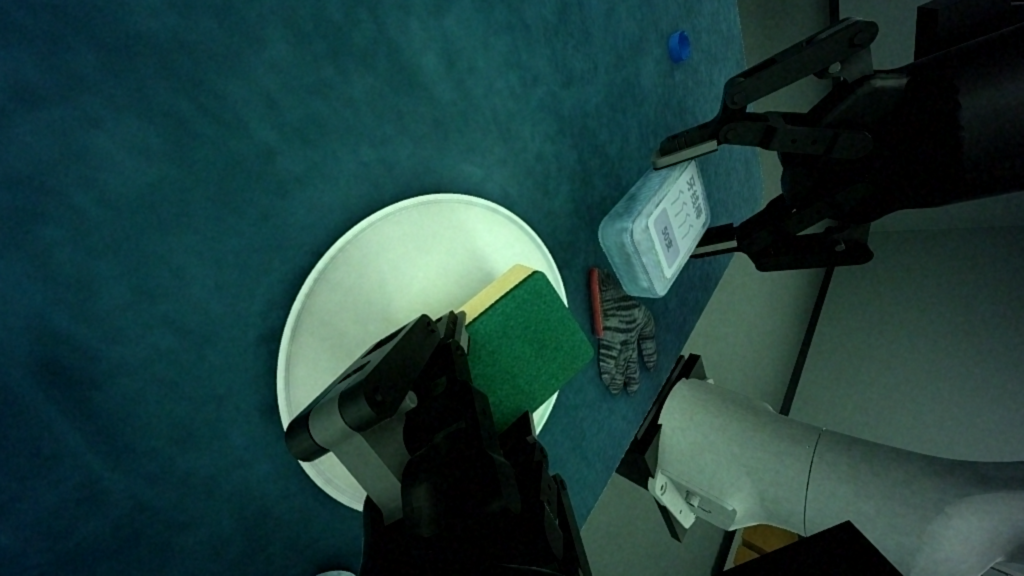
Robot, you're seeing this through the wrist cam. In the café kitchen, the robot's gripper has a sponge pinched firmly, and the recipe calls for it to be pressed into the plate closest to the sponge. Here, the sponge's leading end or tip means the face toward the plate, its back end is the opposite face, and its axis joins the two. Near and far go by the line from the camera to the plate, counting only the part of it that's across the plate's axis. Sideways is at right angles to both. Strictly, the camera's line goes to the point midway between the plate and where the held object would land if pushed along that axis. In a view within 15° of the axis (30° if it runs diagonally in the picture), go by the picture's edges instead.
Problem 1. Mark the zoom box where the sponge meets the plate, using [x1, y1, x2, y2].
[230, 56, 750, 576]
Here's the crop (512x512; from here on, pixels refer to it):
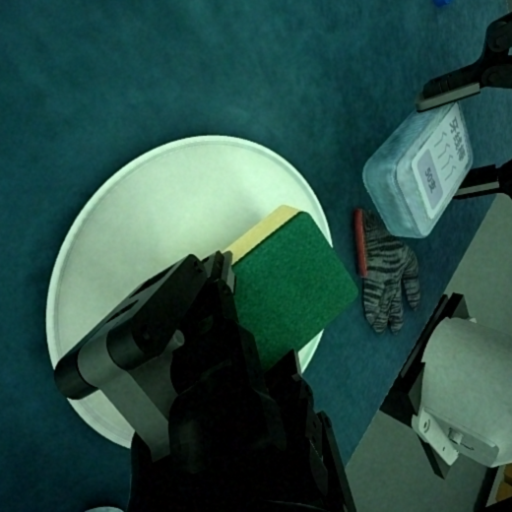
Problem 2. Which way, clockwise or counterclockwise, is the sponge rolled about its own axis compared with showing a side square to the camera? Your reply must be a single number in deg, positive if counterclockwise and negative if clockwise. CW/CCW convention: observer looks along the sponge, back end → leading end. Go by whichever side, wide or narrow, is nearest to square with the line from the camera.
-2
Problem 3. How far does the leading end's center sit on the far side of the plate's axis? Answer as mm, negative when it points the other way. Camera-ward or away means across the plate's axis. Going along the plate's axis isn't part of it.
-1.7
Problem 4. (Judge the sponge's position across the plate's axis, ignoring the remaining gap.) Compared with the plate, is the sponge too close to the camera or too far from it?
Too close
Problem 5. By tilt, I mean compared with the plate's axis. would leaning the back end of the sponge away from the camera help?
yes
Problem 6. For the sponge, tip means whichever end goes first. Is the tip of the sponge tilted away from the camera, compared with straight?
Yes
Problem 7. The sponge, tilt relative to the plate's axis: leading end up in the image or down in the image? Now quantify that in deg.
Up, 12°
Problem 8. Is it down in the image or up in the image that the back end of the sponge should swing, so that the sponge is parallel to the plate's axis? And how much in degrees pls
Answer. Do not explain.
Up, 12°
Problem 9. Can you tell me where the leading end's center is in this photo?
(246, 295)
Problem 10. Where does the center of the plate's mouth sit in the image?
(231, 293)
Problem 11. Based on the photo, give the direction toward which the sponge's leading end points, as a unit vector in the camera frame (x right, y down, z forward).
[-0.38, -0.17, 0.91]
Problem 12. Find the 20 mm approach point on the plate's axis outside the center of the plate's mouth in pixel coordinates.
(249, 300)
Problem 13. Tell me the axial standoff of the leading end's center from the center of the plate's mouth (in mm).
18.1 mm
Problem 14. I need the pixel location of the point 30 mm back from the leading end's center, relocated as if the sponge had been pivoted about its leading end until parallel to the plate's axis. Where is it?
(277, 307)
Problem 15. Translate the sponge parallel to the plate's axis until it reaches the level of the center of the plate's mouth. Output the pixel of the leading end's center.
(231, 289)
